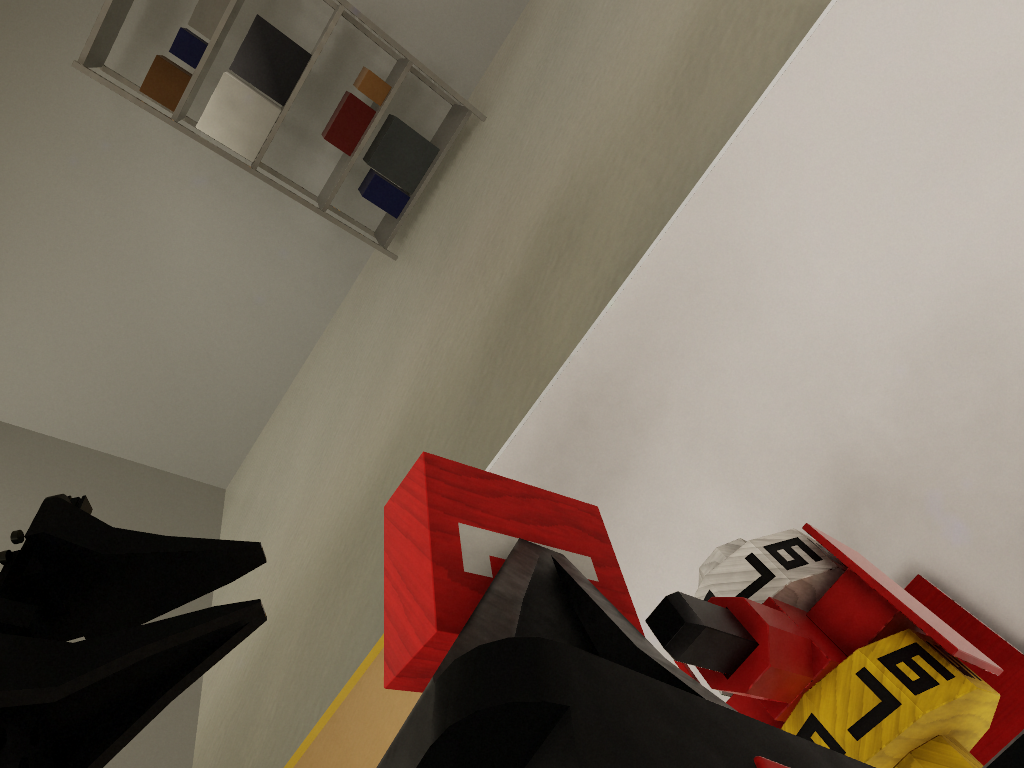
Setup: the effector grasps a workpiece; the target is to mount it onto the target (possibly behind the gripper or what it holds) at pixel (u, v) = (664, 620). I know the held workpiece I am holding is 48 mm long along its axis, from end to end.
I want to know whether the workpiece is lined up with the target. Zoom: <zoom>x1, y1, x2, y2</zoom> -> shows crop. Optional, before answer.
<zoom>420, 478, 710, 768</zoom>
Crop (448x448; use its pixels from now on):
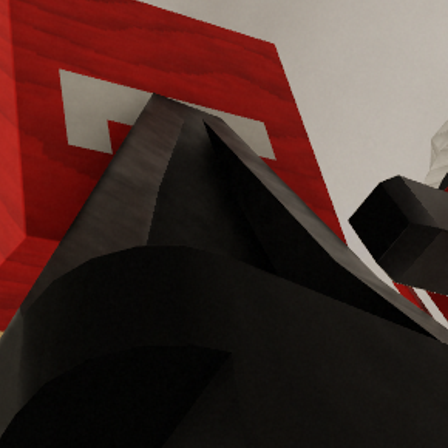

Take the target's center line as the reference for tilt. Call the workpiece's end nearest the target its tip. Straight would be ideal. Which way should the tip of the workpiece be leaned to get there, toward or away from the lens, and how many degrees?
Away from the lens, 6°

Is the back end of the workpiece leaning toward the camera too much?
No

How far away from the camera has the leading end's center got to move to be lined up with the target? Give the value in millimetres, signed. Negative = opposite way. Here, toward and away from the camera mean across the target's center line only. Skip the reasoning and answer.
0.0

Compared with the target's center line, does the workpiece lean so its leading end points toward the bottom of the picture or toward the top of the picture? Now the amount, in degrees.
Up, 3 degrees

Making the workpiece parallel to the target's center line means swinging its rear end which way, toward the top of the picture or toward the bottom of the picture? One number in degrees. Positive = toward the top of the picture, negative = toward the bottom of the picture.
3

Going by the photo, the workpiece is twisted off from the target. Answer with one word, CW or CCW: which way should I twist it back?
CCW

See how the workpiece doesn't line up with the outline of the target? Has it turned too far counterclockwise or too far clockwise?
clockwise

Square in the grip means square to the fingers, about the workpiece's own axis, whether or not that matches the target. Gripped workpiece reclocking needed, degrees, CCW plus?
+12°

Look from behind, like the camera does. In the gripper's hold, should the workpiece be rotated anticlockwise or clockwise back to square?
It should be rotated anticlockwise by 12 degrees.

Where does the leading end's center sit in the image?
(275, 188)

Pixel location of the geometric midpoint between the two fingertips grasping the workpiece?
(138, 159)

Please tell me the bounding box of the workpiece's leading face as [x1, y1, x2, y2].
[207, 42, 366, 361]

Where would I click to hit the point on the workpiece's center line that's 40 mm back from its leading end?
(34, 135)

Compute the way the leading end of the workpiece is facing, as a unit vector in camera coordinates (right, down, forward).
[0.83, 0.34, 0.45]

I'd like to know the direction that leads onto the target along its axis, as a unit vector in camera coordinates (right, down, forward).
[0.75, 0.40, 0.53]

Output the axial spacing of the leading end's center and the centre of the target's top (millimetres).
24.7 mm

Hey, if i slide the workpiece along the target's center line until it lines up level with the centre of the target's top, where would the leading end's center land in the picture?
(378, 220)
